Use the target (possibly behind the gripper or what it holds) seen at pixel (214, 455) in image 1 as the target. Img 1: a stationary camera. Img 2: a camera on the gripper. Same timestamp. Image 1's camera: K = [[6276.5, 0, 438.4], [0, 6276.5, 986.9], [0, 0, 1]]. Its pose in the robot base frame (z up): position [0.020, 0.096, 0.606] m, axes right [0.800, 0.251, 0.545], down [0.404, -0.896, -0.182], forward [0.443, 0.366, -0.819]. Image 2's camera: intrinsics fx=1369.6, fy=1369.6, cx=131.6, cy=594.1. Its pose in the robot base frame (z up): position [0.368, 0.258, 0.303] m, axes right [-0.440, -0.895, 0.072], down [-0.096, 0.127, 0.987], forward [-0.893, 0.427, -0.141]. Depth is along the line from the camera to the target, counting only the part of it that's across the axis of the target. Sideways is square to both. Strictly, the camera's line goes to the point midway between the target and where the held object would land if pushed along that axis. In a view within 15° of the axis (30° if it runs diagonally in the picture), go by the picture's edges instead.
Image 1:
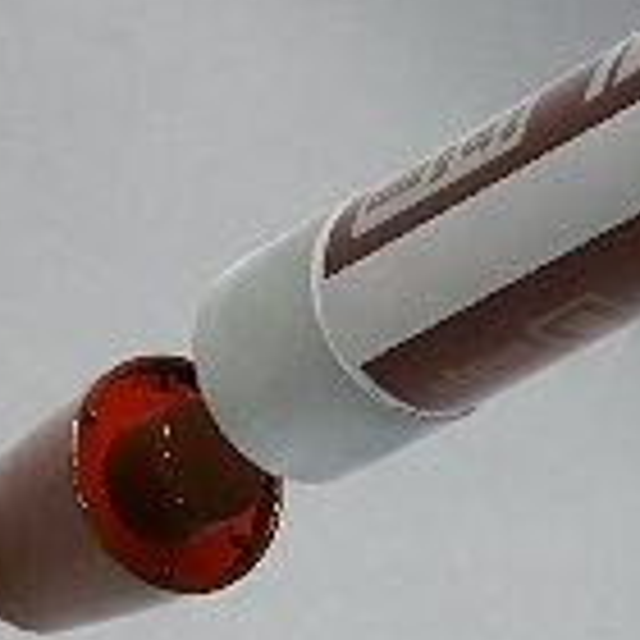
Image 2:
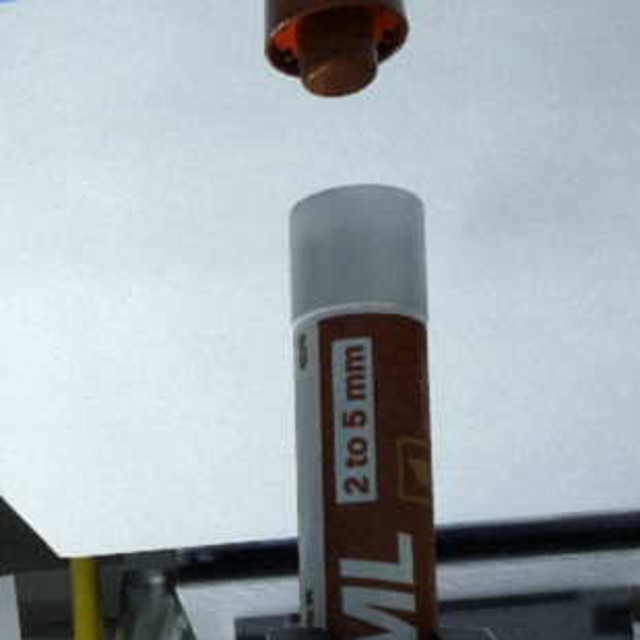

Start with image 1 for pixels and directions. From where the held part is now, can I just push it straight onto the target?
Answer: Not yet. Swing the held part's rear end 3° closer to the camera, pivoting on its leading end. Move the held part 3 mm down in the image and 2 mm farther from the camera. Then push it straight on.
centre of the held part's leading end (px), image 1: (292, 370)
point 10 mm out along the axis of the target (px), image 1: (282, 422)
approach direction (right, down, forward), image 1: [-0.54, 0.18, 0.82]
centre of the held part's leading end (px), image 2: (355, 211)
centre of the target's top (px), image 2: (339, 81)
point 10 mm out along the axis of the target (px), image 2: (347, 152)
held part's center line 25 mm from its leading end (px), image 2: (361, 394)
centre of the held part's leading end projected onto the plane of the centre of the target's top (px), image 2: (343, 94)
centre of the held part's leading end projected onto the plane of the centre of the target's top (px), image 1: (177, 427)
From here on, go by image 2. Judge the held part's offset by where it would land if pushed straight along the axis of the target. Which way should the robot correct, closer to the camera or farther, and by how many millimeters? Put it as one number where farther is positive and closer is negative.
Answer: -4 mm
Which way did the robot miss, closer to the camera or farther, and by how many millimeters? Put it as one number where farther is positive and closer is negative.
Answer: +4 mm
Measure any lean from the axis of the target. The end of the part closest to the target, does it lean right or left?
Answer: It leans right.
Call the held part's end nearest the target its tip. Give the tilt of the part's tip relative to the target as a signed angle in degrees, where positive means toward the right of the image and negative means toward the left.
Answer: +4°
